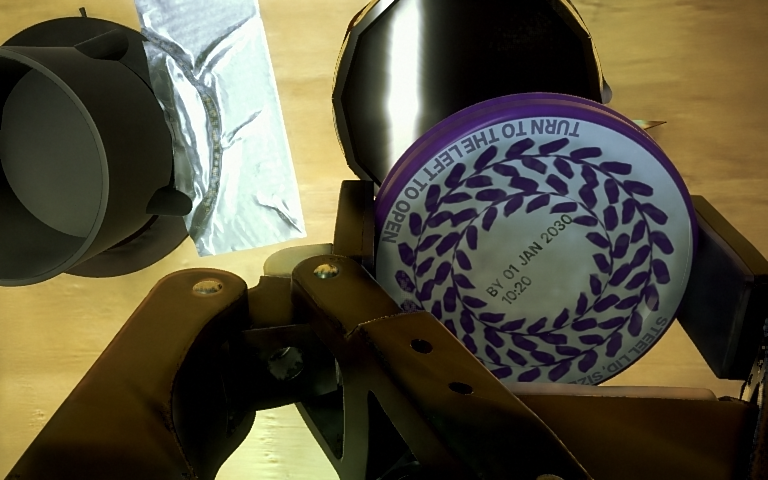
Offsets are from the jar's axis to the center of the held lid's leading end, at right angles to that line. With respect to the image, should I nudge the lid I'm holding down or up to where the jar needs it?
up

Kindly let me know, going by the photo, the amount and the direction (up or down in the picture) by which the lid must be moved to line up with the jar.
Up, 29.6 mm

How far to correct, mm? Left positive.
12.9 mm

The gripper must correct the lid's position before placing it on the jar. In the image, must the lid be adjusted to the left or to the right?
To the left

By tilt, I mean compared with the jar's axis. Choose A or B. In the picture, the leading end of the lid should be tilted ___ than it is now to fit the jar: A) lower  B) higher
A

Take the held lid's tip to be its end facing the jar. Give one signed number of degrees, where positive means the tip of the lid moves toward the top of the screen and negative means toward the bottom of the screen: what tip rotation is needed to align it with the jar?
-14

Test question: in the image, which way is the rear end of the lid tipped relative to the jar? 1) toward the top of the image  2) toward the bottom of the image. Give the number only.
2

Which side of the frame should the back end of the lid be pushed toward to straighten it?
Left

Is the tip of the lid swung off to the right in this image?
No.
